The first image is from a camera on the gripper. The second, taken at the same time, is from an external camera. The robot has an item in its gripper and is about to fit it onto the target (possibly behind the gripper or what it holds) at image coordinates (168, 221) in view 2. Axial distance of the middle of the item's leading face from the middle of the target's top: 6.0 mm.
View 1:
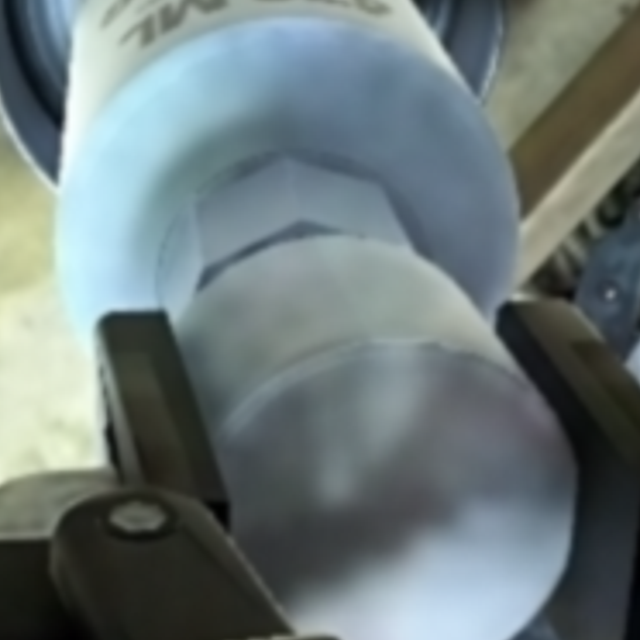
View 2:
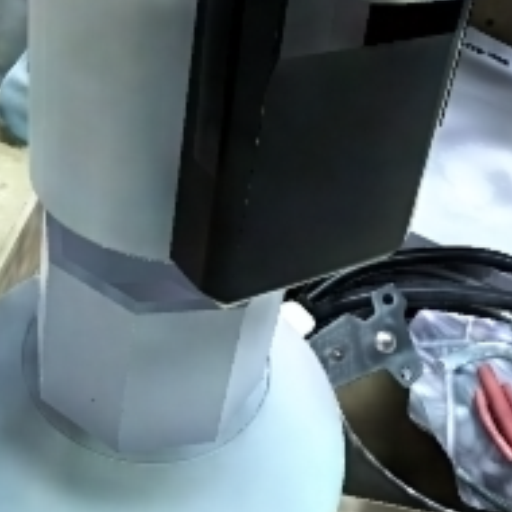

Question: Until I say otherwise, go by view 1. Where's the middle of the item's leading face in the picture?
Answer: (321, 396)
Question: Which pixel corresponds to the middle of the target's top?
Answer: (309, 352)
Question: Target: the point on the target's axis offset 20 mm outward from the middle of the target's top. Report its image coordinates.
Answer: (331, 443)
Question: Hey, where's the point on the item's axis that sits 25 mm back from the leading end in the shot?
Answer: (383, 523)
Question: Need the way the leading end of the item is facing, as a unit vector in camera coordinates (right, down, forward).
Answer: [0.00, -0.37, 0.93]
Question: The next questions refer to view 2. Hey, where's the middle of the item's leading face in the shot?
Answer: (190, 168)
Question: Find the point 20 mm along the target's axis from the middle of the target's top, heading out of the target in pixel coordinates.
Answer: (194, 53)
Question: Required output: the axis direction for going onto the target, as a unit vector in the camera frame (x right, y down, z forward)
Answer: [-0.15, 0.86, 0.48]
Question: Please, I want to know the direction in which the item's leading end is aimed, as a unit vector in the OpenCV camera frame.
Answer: [-0.10, 0.91, 0.41]
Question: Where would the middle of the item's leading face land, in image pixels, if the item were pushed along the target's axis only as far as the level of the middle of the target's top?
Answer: (182, 214)
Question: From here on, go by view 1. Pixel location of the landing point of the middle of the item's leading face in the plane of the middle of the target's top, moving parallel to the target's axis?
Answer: (315, 370)
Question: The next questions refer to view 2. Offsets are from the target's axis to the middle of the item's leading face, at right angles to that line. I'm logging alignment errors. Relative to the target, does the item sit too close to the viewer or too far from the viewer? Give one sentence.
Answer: It sits too far from the viewer.
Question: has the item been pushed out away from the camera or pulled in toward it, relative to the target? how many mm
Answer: pushed out away from the camera, 1.5 mm
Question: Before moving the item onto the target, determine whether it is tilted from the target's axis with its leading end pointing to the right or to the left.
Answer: Right
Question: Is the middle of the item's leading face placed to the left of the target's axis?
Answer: No
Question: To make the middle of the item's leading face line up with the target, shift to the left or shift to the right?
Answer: Left
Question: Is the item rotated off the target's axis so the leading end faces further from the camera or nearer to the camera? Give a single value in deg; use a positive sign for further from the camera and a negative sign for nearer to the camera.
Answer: -5
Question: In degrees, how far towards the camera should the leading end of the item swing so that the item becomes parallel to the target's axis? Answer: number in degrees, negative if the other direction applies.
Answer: -5
